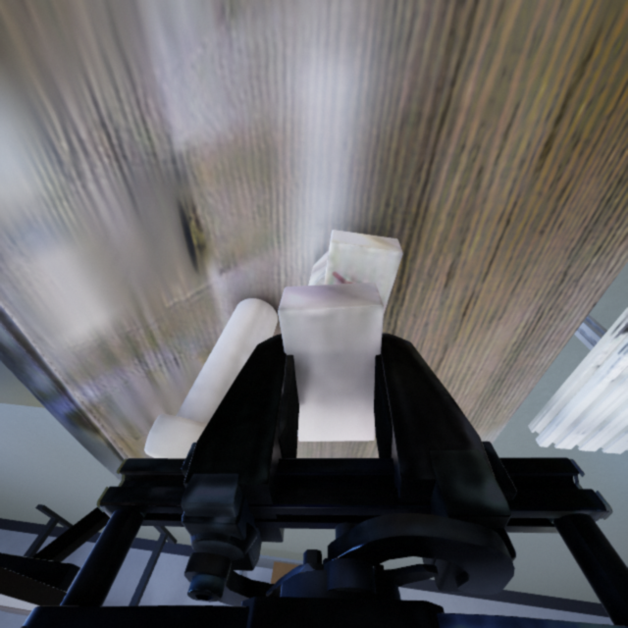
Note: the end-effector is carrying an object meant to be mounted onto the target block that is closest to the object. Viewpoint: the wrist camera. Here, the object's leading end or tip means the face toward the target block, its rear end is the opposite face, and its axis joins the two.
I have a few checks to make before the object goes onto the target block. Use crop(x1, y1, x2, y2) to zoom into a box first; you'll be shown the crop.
crop(210, 200, 480, 470)
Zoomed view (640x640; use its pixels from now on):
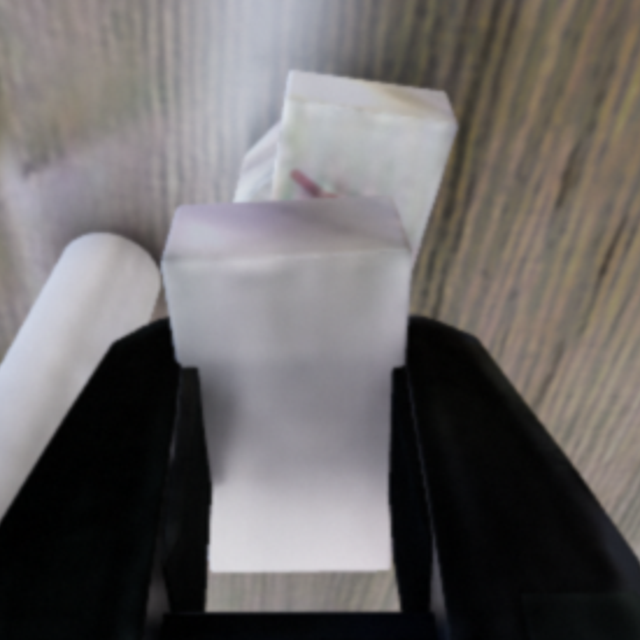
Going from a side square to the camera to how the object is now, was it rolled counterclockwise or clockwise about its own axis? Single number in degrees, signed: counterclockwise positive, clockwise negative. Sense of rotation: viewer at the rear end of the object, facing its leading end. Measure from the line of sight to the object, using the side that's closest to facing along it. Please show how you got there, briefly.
Across its leading end, its midline runs from (199, 371) to (385, 365)
Square to the camera, that would run from (199, 370) to (385, 366)
So it's rolled about 1° counterclockwise
Answer: 1
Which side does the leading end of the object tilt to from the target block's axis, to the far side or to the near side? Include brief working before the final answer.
If it were straight, the object would be seen about 45° from end-on
It's seen about 40° from end-on
Its rear end leans 45 - 40 = 5° to the near side, so its leading end points to the far side
Answer: Far side
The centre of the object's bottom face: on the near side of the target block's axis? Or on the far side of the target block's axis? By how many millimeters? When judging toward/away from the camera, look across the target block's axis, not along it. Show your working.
Leading end at (291, 368), target block at (339, 258)
Gap along the axis ≈ 29.0 mm
Pushed straight on, it lands at (299, 261)
Its miss has a component of 3.9 px to the far side
Scale that way ≈ 4.28 px/mm
Offset = 3.9 / 4.28 = 0.9 mm
Answer: Far side, 0.9 mm
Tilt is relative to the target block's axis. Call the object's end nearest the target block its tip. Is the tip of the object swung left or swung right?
It's swung left.
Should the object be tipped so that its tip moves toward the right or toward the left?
Its tip should move toward the right.
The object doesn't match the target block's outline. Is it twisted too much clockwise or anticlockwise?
anticlockwise
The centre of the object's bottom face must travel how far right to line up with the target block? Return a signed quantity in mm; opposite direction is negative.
7.5
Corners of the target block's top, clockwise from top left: (285, 99), (464, 125), (379, 378), (245, 357)
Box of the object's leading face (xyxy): [176, 192, 393, 496]
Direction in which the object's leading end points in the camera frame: [0.04, -0.52, 0.85]
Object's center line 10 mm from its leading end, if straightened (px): (288, 418)
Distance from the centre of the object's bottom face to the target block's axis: 7.6 mm
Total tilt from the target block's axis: 6°
